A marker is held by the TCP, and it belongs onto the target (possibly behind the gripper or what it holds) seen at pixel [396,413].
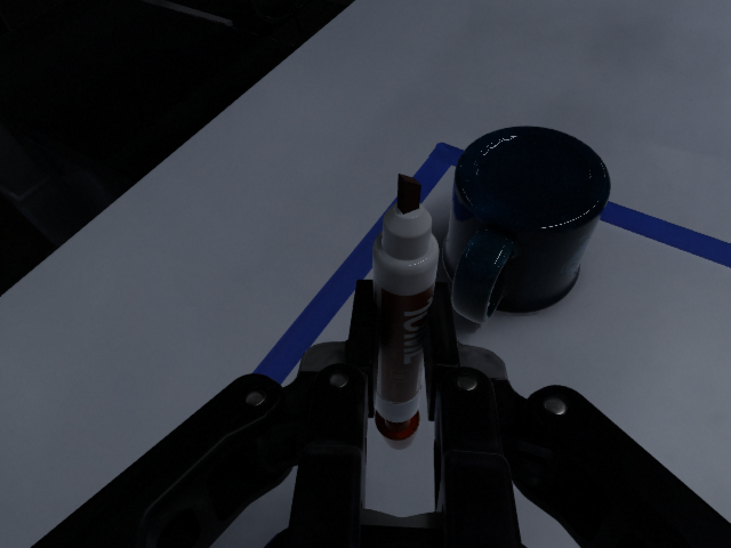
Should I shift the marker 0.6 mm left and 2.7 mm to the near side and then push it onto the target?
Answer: Not yet. Swing the marker's top 5 deg left and 5 deg to the near side, pivoting on its bottom. Then make that move, and slide it straight on.
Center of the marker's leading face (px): (396, 401)
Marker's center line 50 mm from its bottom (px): (400, 332)
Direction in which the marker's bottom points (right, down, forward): [0.02, 0.65, 0.76]
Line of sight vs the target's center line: 19 deg
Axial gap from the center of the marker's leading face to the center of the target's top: 6.1 mm
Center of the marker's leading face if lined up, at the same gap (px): (396, 408)
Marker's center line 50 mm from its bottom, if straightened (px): (390, 346)
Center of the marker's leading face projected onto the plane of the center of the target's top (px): (397, 406)
